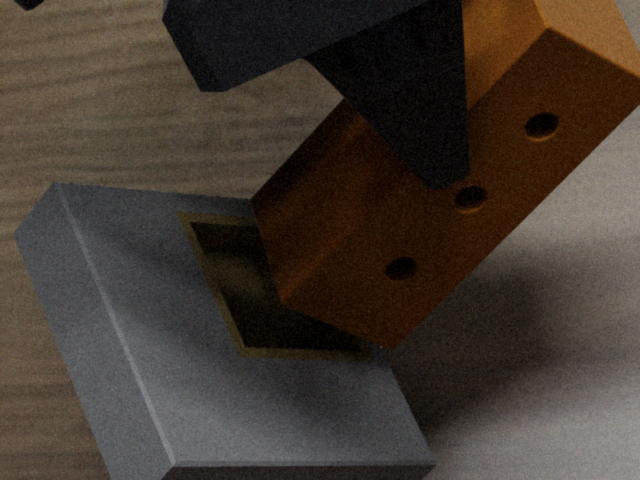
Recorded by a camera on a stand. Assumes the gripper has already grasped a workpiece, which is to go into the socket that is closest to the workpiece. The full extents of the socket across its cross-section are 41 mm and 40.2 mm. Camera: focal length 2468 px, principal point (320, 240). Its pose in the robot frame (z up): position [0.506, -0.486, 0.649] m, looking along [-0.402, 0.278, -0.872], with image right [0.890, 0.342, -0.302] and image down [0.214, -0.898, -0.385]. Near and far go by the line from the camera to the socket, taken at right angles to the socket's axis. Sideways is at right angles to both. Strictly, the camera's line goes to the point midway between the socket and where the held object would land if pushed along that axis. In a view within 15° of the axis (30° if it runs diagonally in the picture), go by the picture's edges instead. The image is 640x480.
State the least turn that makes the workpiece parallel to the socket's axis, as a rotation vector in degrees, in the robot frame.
[7, -4, -3]

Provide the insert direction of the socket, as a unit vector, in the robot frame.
[-0.59, -0.58, -0.56]

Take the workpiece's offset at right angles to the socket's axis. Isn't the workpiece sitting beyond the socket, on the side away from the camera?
Yes

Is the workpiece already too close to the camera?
No

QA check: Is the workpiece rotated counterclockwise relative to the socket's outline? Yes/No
No

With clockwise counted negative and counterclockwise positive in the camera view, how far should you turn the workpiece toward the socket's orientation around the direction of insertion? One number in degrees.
+15.5°

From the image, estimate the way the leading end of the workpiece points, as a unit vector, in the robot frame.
[-0.59, -0.67, -0.44]

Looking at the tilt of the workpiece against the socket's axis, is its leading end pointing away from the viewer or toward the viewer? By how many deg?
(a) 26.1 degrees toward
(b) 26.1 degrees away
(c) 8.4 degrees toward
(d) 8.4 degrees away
c

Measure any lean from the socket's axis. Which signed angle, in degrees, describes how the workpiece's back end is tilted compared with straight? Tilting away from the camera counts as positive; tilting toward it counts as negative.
+8.4°

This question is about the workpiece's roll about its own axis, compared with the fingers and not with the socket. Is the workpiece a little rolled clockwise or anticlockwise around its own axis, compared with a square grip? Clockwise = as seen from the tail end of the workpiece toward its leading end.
Anticlockwise
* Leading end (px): (320, 275)
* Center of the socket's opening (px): (275, 286)
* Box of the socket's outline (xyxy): [189, 221, 360, 351]
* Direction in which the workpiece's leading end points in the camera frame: [-0.62, 0.65, 0.44]

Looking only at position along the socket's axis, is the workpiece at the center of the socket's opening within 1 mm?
No
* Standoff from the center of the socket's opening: 7.7 mm
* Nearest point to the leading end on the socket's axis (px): (291, 269)
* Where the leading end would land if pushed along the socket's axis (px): (304, 292)
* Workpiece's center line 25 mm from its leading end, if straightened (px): (373, 217)
